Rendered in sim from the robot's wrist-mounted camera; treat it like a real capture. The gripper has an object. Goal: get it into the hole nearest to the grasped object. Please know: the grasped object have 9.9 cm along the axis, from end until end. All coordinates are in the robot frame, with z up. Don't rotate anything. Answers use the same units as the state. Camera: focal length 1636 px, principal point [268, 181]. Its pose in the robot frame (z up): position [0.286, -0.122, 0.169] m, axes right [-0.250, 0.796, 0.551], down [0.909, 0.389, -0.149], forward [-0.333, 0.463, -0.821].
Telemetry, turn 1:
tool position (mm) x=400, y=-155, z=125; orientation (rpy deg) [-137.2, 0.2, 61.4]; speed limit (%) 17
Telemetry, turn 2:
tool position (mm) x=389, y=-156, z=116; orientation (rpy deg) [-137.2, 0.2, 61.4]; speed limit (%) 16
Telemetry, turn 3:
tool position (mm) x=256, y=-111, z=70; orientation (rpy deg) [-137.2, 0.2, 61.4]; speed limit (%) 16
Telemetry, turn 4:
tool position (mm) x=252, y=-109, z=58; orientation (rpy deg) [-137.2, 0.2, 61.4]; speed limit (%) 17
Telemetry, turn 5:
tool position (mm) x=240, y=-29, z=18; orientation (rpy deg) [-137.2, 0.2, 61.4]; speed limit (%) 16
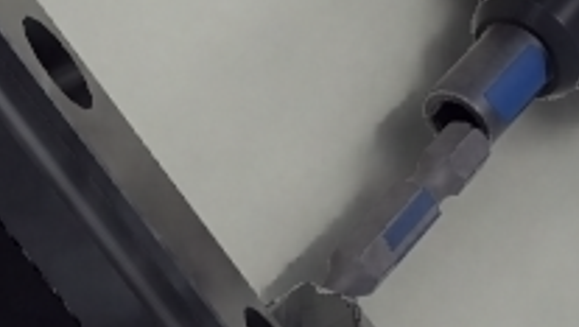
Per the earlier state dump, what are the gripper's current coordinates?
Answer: x=240, y=-29, z=18
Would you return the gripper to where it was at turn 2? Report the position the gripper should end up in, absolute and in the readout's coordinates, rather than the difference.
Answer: x=389, y=-156, z=116
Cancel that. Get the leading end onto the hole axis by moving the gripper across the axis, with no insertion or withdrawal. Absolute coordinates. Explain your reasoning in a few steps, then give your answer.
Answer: Now at x=240, y=-29, z=18
Move by x=-1, y=-2, z=-2
x: 240 - 1 = 239
y: -29 - 2 = -31
z: 18 - 2 = 16
Final answer: x=239, y=-31, z=16
